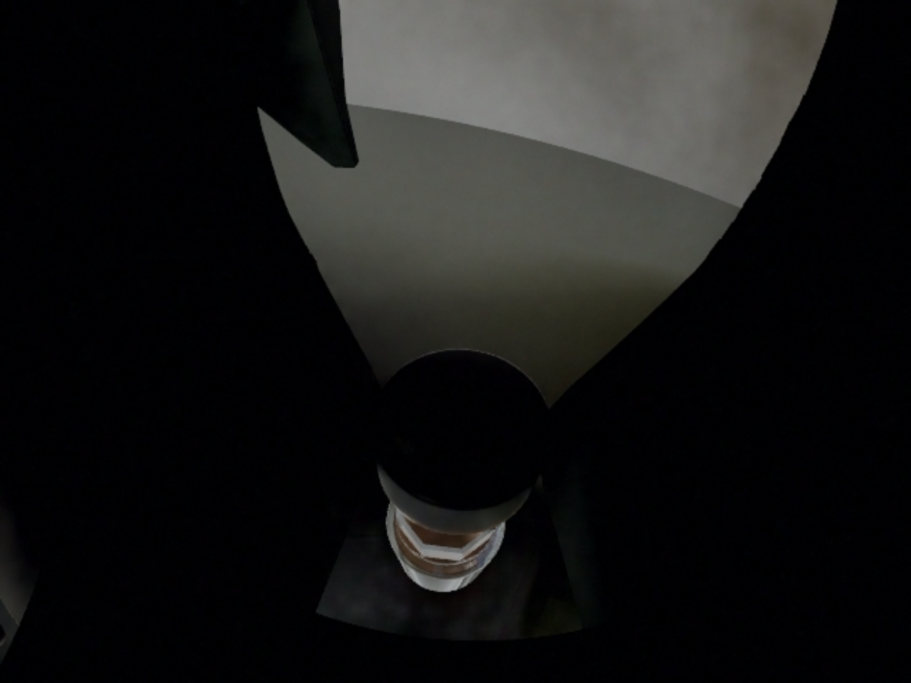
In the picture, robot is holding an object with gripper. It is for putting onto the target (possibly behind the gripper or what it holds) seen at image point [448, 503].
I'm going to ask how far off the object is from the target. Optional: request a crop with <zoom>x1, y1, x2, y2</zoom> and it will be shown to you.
<zoom>330, 350, 590, 610</zoom>
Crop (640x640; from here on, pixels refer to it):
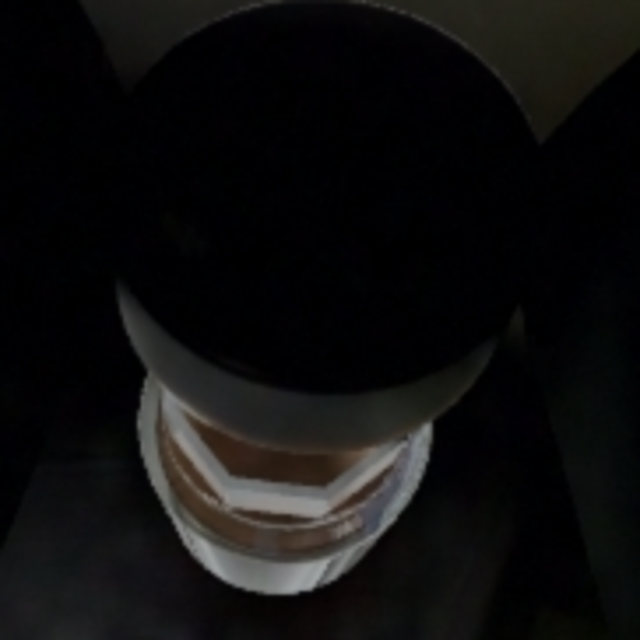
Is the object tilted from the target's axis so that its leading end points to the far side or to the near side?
near side
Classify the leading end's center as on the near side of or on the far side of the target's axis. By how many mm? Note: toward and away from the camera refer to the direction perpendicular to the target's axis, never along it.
far side, 2.1 mm
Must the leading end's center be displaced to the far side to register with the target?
no
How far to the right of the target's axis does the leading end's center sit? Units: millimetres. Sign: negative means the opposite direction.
0.5
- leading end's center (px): [313, 267]
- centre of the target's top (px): [291, 376]
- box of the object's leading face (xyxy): [116, 102, 507, 456]
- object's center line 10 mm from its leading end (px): [321, 220]
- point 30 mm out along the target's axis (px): [303, 297]
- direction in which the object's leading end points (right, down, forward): [-0.06, 0.62, 0.78]
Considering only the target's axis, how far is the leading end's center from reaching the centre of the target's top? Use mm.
Unclear from nearly end-on: probably 25 to 40 mm. A look from the side would settle it.
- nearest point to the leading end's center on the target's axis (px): [305, 287]
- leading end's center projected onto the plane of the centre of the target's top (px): [298, 360]
